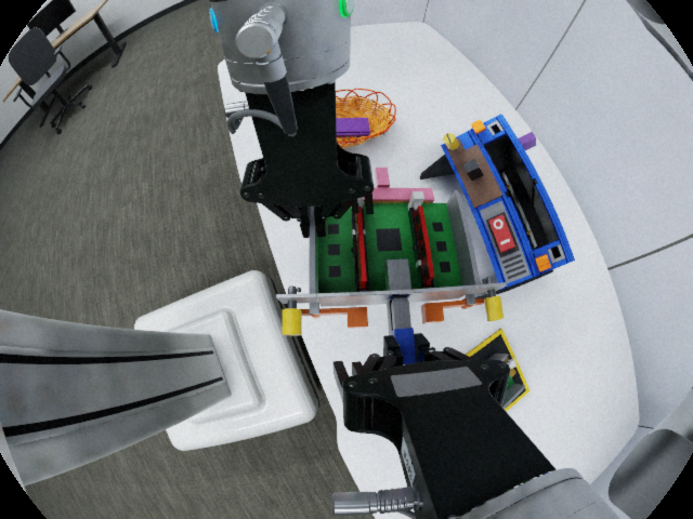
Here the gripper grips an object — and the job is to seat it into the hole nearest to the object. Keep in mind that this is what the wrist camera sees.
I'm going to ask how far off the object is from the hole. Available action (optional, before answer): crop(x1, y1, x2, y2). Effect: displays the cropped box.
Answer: crop(350, 270, 460, 380)
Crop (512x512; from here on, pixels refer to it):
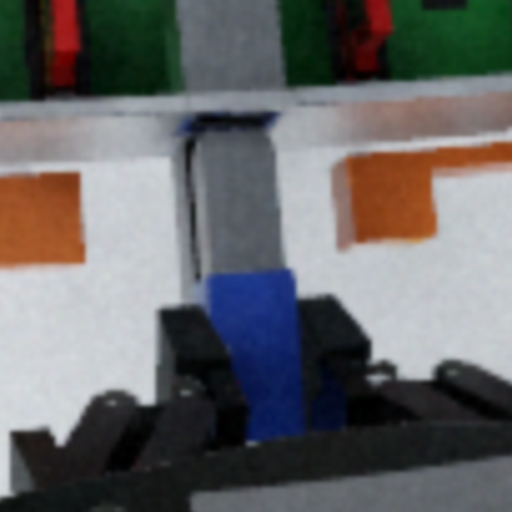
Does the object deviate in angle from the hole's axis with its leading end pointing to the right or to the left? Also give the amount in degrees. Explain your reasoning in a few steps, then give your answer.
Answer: Leading end at [230, 134]
30 mm back along its center line: [246, 320]
If it were straight, that would be at [245, 320]
The difference has a component of 0.8 px to the right
At about 6.35 px/mm, that's 0.8 / 6.35 = 0.1 mm
Its tail end leans asin(0.1 / 30) = 0° that way
Answer: 0°
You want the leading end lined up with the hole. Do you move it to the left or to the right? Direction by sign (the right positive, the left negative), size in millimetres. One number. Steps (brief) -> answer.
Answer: Leading end at [230, 134], hole at [230, 122]
Gap along the axis ≈ 2.7 mm
Pushed straight in, it lands at [229, 117]
Its miss has a component of 0.6 px to the left
Scale that way ≈ 6.08 px/mm
Offset = 0.6 / 6.08 = 0.1 mm
Answer: +0.1
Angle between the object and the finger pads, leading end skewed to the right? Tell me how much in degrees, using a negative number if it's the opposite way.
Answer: 0
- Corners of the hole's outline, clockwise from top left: [197, 117], [276, 113], [262, 127], [186, 131]
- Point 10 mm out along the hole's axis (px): [235, 182]
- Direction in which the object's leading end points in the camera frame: [-0.04, -0.93, 0.37]
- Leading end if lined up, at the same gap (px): [231, 139]
